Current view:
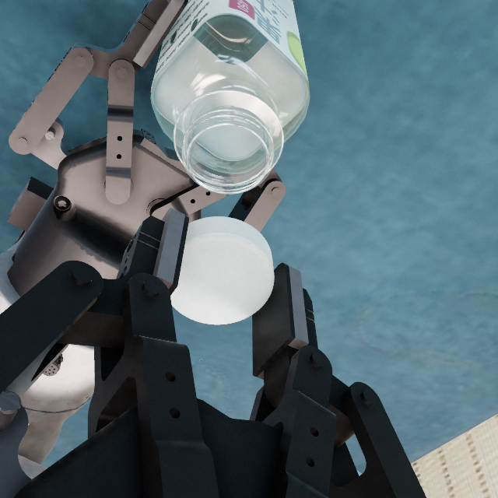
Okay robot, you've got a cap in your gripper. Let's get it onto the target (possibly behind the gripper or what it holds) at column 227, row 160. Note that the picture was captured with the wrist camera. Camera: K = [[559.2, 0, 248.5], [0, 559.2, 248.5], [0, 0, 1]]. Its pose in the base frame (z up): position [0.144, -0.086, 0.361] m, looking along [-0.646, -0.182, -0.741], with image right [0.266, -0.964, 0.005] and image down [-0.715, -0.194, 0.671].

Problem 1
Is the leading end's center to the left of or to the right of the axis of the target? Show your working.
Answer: Leading end at [218, 263], target at [227, 160]
Gap along the axis ≈ 35.9 mm
Pushed straight on, it lands at [221, 202]
Its miss has a component of 4.8 px to the left
Scale that way ≈ 2.54 px/mm
Offset = 4.8 / 2.54 = 1.9 mm
=> left

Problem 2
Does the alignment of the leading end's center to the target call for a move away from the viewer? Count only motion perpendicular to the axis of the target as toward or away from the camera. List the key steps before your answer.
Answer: Leading end at [218, 263], target at [227, 160]
Gap along the axis ≈ 35.9 mm
Pushed straight on, it lands at [221, 202]
Its miss has a component of 41.7 px away from the viewer
Scale that way ≈ 2.09 px/mm
Offset = 41.7 / 2.09 = 20.0 mm
=> no

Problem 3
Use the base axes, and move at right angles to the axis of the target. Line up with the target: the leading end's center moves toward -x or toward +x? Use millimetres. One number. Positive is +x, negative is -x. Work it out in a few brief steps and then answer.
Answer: Move to the right ≈ 1.9 mm, along [0.20, -0.98, 0.00]
Move away from the viewer ≈ -20.0 mm, along [-0.98, -0.20, 0.00]
x: 1.9 × 0.2 + -20.0 × -0.98 = 20.0 mm
=> +20.0

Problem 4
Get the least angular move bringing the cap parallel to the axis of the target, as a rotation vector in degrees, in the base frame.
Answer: [0, -10, 0]

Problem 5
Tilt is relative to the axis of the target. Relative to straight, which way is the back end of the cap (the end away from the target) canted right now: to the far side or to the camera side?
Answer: Camera side

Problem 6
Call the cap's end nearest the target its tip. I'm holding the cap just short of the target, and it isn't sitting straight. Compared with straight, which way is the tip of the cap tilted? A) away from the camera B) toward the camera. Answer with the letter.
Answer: A

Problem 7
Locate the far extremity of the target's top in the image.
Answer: [226, 195]

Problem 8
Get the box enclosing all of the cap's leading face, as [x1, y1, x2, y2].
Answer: [163, 216, 272, 306]

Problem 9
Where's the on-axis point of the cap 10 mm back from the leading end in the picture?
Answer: [218, 280]

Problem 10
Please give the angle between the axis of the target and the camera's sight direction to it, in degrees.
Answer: 33

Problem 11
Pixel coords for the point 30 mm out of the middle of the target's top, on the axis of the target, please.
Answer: [225, 209]

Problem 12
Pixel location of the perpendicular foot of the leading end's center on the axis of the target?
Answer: [225, 220]
